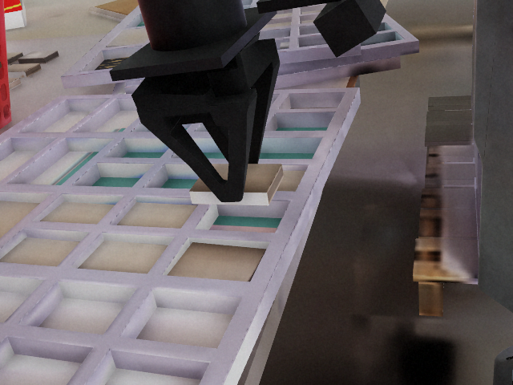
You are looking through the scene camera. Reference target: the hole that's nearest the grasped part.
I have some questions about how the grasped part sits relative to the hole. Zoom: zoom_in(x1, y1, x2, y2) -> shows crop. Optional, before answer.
zoom_in(160, 110, 360, 310)
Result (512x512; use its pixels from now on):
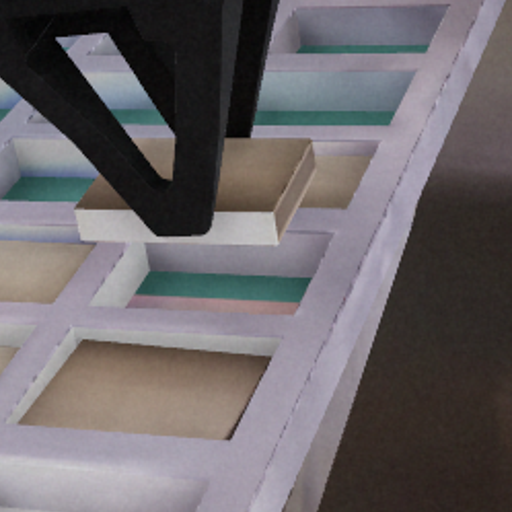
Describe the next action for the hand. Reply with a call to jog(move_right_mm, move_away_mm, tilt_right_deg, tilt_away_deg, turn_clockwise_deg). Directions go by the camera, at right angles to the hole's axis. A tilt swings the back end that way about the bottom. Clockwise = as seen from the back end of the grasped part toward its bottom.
jog(0.1, 2.1, 1, 1, 1)
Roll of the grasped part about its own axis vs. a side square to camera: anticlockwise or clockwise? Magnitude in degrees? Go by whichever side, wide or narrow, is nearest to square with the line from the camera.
24° clockwise
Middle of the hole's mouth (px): [212, 269]
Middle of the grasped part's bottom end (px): [201, 206]
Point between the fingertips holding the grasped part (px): [202, 195]
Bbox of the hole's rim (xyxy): [85, 227, 335, 315]
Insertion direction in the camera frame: [0.14, 0.87, 0.47]
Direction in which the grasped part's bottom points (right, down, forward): [0.15, 0.86, 0.48]
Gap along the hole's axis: 20 mm
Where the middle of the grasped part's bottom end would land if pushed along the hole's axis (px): [212, 272]
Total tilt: 1°
